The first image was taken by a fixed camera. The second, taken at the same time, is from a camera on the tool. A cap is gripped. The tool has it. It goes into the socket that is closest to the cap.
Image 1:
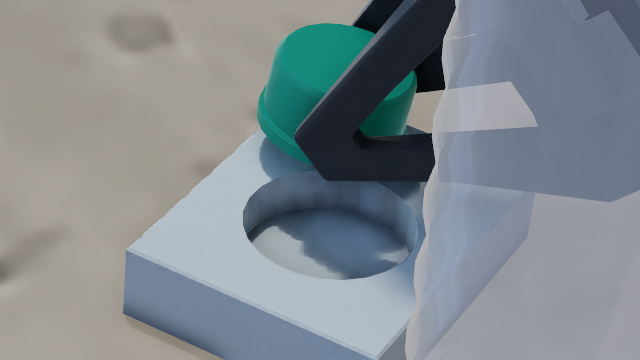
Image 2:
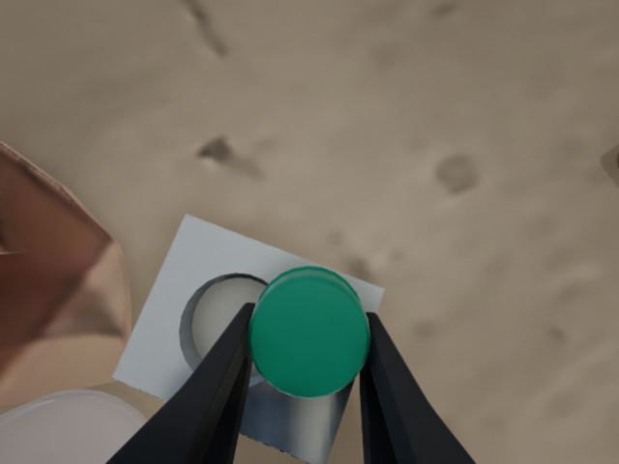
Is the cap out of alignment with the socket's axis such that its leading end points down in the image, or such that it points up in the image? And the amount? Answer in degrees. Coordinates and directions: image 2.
up, 7°

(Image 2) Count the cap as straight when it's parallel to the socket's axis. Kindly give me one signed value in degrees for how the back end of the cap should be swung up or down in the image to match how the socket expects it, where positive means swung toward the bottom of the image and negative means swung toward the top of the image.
-7°

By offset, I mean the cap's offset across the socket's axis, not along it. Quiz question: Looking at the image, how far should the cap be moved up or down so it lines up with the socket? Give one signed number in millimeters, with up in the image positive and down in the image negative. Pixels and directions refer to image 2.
-5.0 mm

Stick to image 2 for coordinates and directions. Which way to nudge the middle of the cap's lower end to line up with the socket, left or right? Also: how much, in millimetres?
left, 27.8 mm

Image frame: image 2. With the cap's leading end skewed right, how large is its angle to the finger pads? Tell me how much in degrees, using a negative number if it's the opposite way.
0

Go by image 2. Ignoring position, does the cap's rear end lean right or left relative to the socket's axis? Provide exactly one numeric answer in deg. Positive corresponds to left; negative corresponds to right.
-1
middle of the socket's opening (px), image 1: (330, 223)
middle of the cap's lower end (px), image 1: (330, 124)
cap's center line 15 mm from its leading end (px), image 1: (344, 75)
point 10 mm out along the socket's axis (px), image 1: (334, 189)
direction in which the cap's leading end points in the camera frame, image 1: [-0.22, 0.78, 0.59]
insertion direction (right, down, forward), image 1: [-0.09, 0.80, 0.60]
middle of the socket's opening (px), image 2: (234, 329)
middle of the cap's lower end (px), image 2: (309, 319)
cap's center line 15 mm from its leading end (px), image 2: (309, 334)
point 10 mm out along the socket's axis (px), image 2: (226, 335)
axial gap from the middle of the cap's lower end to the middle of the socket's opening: 8.4 mm
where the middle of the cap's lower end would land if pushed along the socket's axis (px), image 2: (309, 315)
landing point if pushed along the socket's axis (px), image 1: (327, 152)
